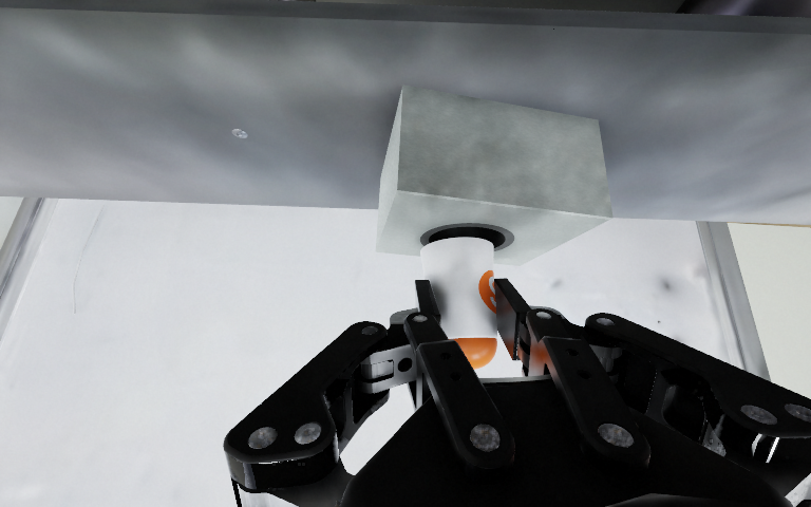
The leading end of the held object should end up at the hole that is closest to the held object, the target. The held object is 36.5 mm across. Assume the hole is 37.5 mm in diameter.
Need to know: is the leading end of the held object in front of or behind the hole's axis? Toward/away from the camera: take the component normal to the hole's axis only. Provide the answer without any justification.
Behind
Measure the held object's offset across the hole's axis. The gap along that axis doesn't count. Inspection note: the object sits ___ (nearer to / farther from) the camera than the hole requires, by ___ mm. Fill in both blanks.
Farther from, 3.1 mm
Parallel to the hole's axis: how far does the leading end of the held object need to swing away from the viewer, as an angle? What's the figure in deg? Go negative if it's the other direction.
-1
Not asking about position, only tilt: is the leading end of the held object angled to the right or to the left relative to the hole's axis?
Left
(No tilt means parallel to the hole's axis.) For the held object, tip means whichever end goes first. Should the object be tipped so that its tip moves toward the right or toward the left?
Its tip should move toward the right.
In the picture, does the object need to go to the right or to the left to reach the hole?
It needs to go to the right.
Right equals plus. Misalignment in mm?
-4.9 mm
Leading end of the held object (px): [456, 250]
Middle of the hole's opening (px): [466, 241]
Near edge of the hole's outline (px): [466, 226]
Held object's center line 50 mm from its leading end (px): [465, 353]
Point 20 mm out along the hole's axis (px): [466, 280]
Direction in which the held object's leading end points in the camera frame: [-0.03, -0.95, 0.32]
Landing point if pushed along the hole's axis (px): [456, 243]
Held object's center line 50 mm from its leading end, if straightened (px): [456, 353]
